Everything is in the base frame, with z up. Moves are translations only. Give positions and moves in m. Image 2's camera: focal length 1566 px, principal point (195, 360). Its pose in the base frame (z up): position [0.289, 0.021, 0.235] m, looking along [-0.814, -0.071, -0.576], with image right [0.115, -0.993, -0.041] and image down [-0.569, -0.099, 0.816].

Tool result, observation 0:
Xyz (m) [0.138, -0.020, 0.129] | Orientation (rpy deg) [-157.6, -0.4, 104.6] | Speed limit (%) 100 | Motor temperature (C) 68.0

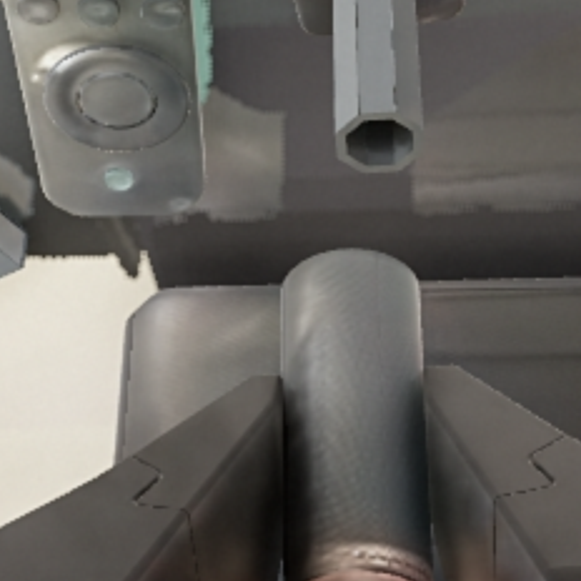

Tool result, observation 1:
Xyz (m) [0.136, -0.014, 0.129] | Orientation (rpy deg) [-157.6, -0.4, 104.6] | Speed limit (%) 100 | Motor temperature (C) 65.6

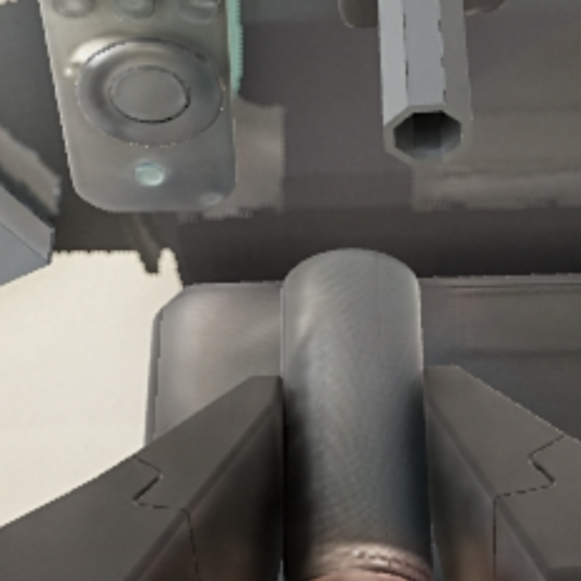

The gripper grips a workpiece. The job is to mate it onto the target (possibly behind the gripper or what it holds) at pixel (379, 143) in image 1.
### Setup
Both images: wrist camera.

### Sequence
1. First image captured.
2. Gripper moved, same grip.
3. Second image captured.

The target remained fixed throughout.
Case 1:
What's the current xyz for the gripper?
[0.136, -0.014, 0.129]

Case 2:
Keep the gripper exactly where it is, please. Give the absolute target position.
[0.136, -0.014, 0.129]
